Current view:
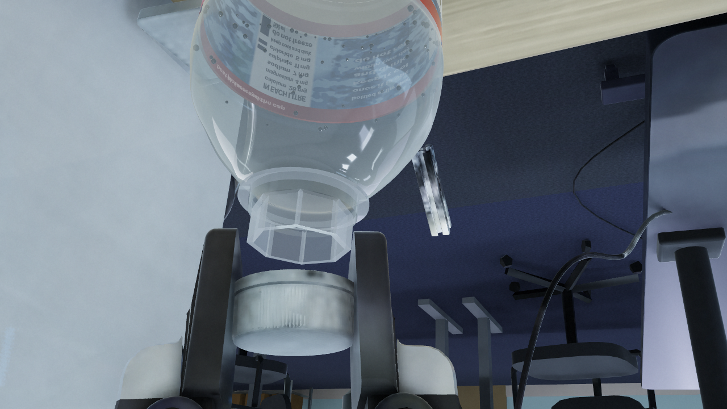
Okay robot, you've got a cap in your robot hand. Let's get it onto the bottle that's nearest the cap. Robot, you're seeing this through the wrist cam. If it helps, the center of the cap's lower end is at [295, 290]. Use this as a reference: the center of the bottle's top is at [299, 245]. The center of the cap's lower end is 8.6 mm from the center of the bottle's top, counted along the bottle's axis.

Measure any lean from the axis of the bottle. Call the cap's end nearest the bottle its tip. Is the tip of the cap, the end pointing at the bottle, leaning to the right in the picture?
No

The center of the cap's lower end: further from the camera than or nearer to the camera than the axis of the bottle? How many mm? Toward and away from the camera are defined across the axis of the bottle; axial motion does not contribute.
5.4 mm further

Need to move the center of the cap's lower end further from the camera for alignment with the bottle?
No

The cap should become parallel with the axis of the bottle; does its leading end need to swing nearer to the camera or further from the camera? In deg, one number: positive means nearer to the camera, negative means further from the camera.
0

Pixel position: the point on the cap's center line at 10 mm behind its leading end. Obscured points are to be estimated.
[294, 334]

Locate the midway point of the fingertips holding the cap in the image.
[296, 251]

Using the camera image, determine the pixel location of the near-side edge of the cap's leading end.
[298, 268]

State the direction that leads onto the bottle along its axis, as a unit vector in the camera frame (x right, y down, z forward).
[0.06, -0.89, 0.45]

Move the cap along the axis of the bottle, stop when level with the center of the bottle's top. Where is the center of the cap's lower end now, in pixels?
[299, 254]
